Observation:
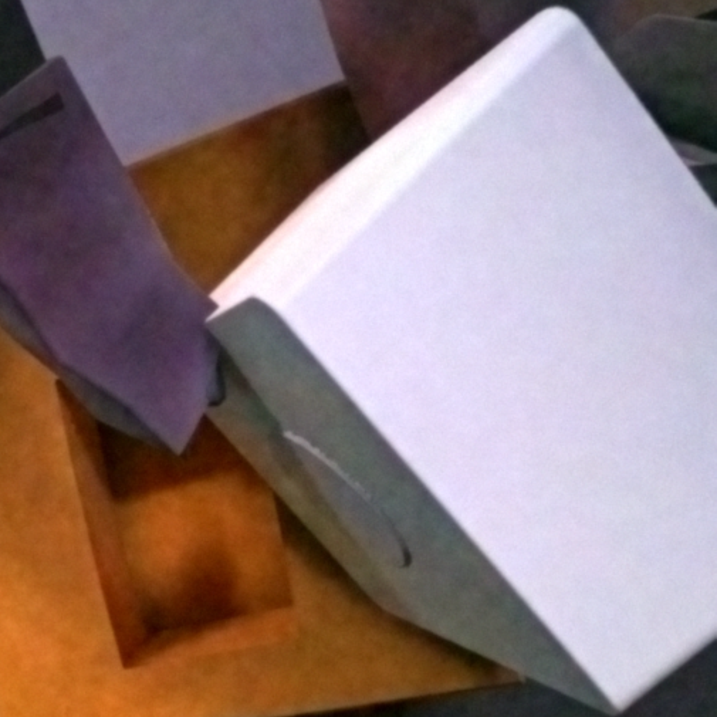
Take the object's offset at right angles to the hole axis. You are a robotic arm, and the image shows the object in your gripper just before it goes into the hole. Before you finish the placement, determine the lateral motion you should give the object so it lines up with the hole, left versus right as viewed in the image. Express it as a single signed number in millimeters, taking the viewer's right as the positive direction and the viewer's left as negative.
-17.9 mm
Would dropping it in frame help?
Yes
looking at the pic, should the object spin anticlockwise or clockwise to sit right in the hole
clockwise
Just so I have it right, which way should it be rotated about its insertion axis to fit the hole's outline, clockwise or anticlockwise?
Clockwise
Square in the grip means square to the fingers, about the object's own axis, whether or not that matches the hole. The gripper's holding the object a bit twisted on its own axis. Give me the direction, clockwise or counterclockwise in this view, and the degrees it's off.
Counterclockwise, 18°
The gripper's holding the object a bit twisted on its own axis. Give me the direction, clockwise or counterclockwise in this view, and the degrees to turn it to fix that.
Clockwise, 18°
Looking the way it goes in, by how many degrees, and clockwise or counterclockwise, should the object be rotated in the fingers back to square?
It should be rotated 18° clockwise back to square.
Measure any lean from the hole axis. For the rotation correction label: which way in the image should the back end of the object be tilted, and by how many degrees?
Left, 17°
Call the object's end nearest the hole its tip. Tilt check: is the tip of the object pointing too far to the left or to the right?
left
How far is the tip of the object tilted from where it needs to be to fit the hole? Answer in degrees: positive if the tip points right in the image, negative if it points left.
-17°
